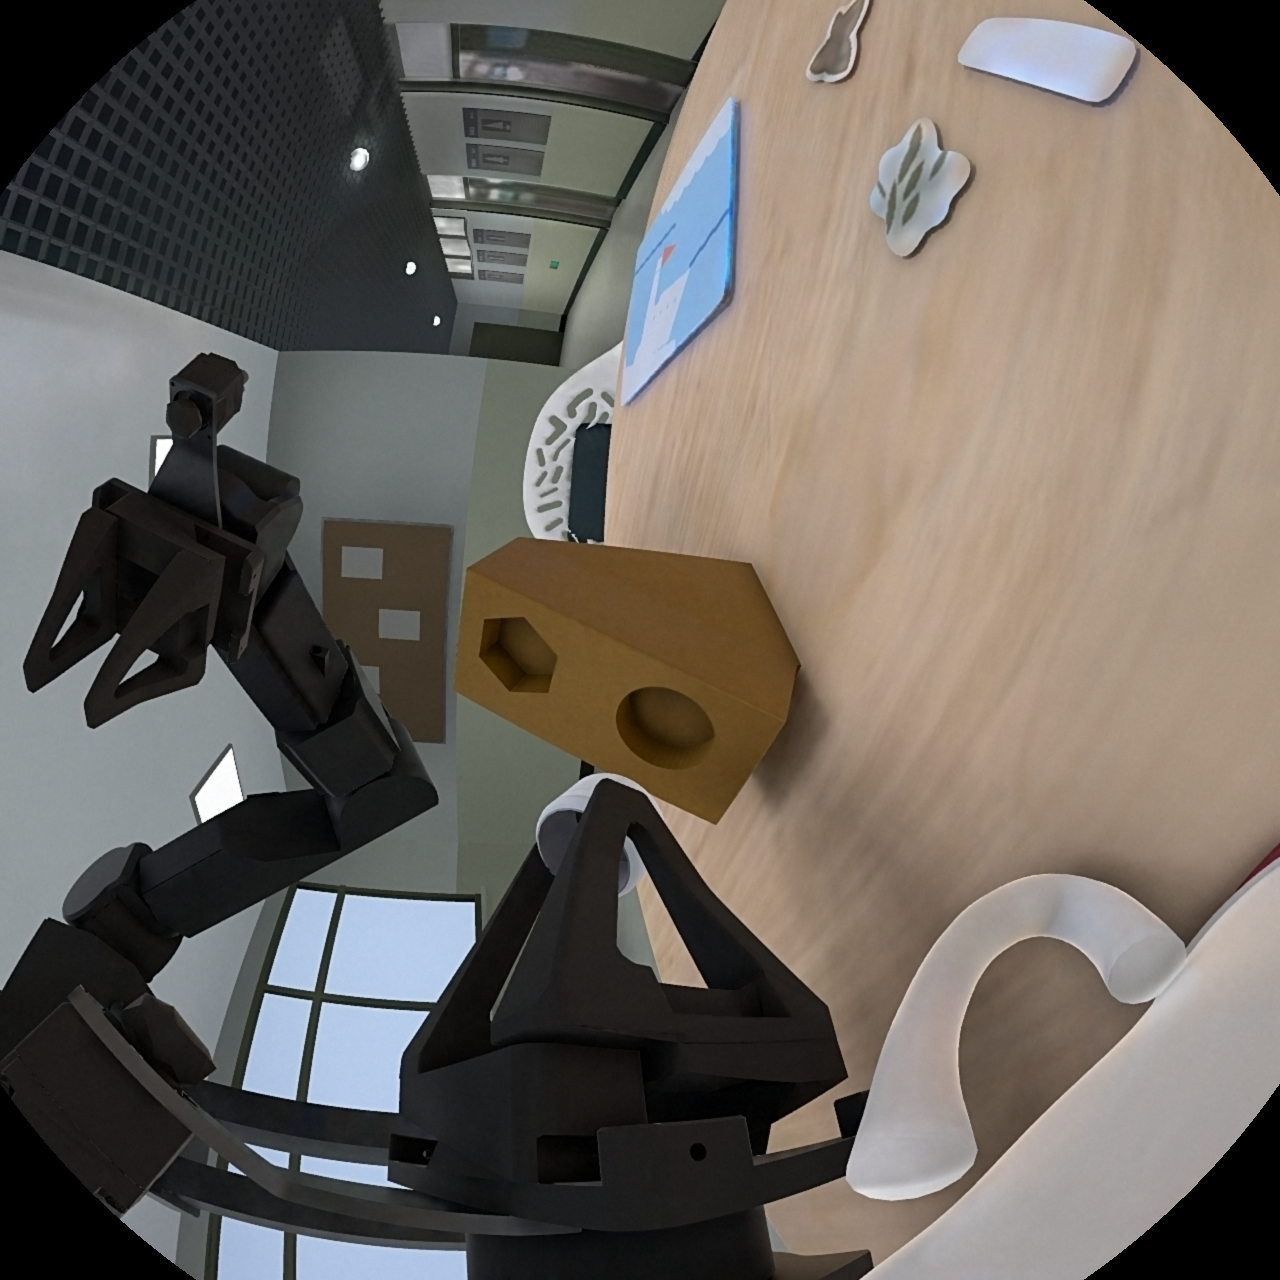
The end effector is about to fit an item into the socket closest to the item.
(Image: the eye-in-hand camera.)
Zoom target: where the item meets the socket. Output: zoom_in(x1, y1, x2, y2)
zoom_in(500, 630, 760, 890)
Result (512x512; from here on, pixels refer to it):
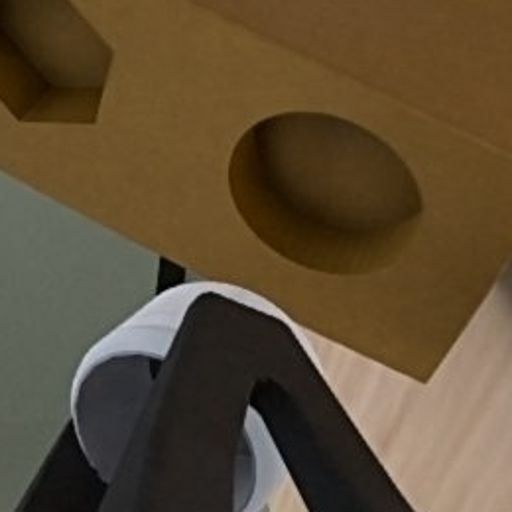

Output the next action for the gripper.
Swing the item's rear end 10.8° right and 13.5° away from the camera, pivoting on its leading end. Move the item 8.3 mm towards the camera. Then slide it straight in.
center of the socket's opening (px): (323, 197)
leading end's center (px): (232, 372)
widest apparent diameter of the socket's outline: 203 px
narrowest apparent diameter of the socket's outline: 151 px
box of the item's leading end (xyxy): [143, 278, 329, 459]
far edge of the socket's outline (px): (290, 260)
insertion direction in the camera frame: [0.34, -0.46, 0.82]
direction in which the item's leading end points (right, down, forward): [0.42, -0.18, 0.89]
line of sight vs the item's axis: 40.3°
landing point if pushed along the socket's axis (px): (308, 229)
